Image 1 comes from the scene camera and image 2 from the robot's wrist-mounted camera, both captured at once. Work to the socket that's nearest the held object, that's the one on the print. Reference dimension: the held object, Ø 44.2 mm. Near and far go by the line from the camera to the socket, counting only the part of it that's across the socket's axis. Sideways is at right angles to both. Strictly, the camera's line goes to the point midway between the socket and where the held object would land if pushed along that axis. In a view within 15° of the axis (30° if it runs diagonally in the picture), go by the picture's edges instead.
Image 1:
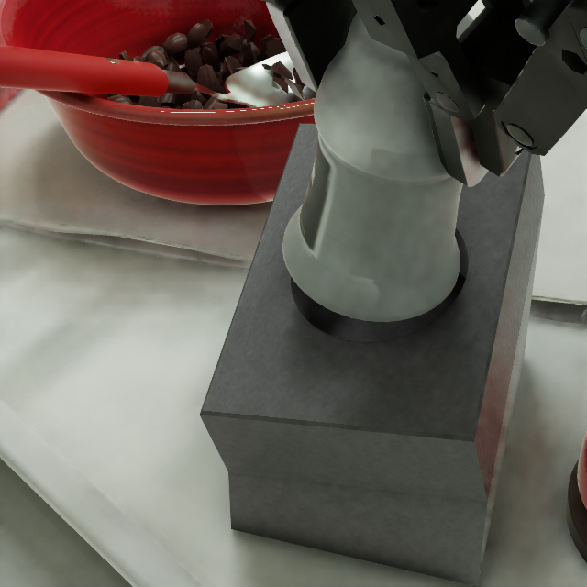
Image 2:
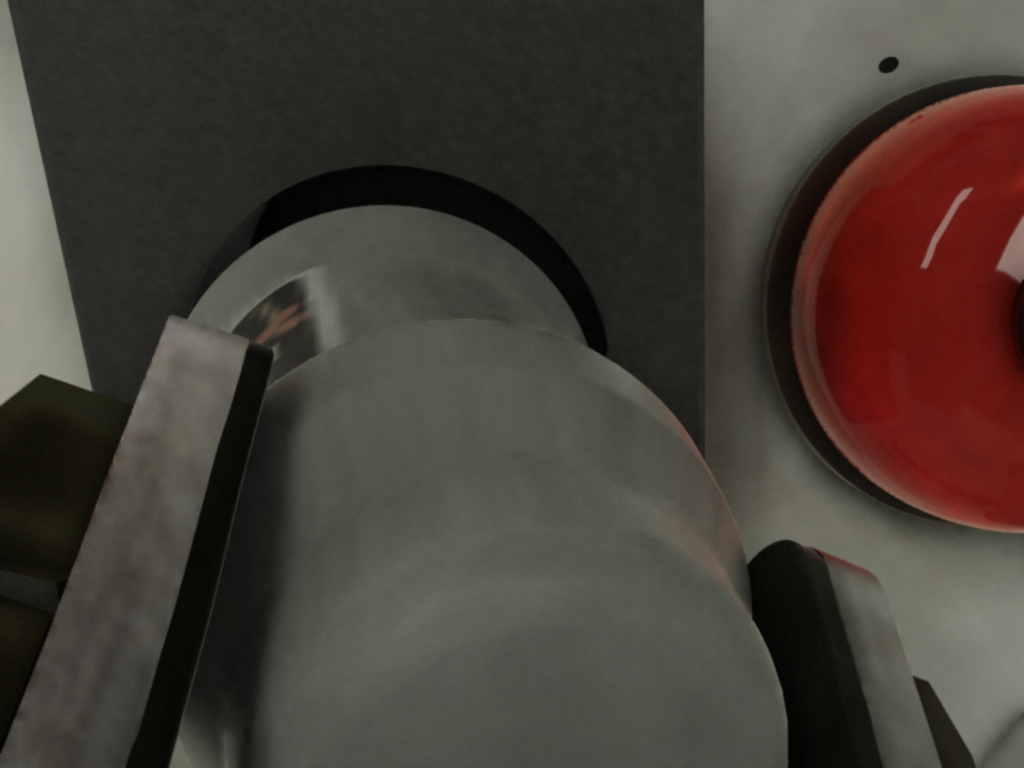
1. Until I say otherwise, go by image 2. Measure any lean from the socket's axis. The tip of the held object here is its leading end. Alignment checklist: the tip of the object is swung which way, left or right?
left

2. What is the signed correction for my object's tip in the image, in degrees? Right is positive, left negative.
12°

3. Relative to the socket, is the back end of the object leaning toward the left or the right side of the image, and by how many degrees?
Toward the right side, 12 degrees

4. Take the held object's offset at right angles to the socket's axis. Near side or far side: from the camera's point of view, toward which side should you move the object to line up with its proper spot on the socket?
Near side

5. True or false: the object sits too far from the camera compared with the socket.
True

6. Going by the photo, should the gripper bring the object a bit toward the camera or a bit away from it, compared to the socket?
A bit toward the camera, 1.9 mm.

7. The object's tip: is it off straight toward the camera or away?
Away, by 15°.

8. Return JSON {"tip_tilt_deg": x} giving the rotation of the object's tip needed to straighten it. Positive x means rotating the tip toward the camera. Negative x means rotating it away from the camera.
{"tip_tilt_deg": 15}

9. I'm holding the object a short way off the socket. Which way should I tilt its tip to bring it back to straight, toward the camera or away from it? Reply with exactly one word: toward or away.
toward
